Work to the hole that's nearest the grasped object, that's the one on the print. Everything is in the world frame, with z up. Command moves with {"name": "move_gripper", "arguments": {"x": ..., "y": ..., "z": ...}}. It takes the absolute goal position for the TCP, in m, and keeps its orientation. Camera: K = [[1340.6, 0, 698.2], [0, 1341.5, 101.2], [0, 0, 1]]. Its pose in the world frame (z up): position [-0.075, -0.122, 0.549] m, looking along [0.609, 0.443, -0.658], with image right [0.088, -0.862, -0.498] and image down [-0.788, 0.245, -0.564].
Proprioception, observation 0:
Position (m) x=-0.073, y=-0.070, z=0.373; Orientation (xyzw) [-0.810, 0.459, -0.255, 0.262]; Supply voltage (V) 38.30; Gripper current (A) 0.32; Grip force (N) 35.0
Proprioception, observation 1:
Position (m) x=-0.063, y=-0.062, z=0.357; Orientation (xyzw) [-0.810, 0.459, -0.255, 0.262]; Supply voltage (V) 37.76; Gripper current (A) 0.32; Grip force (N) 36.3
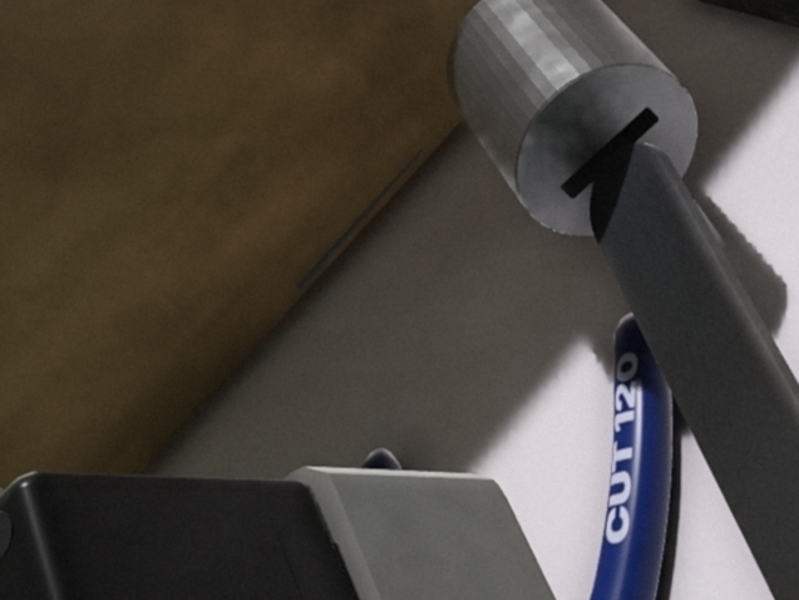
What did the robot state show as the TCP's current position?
x=-0.063, y=-0.062, z=0.357

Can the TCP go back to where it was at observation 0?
{"name": "move_gripper", "arguments": {"x": -0.073, "y": -0.070, "z": 0.373}}
